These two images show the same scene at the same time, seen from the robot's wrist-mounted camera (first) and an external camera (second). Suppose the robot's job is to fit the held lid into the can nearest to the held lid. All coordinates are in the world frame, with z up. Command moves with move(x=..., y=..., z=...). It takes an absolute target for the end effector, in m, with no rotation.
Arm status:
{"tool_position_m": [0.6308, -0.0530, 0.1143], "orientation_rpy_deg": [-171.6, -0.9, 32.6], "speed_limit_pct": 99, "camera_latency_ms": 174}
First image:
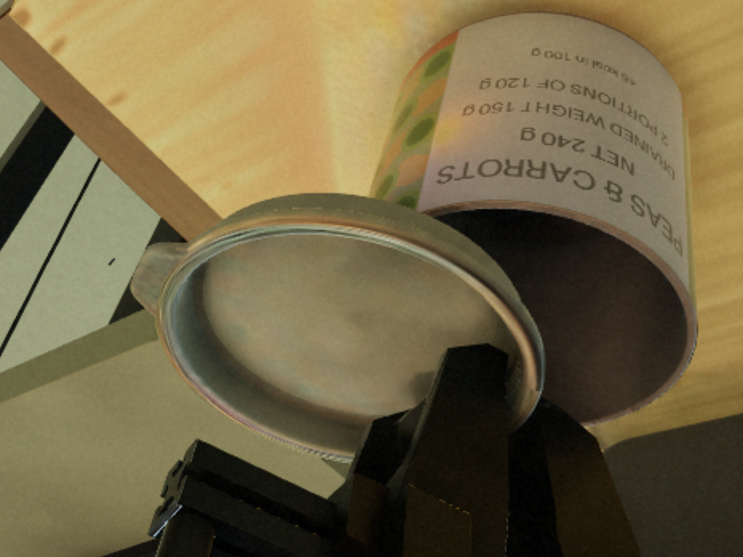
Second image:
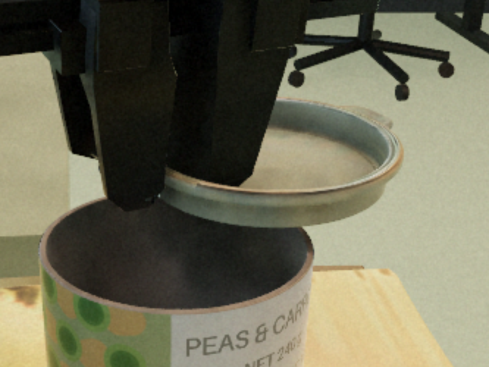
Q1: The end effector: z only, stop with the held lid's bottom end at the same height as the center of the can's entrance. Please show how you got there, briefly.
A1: Now at [0.6308, -0.0530, 0.1143]
Move by [0.0000, 0.0000, -0.0094]
x: 0.6308 + 0.0000 = 0.6308
y: -0.0530 + 0.0000 = -0.0530
z: 0.1143 - 0.0094 = 0.1049
=> move(x=0.6308, y=-0.0530, z=0.1049)
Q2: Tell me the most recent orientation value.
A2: [-171.6, -0.9, 32.6]
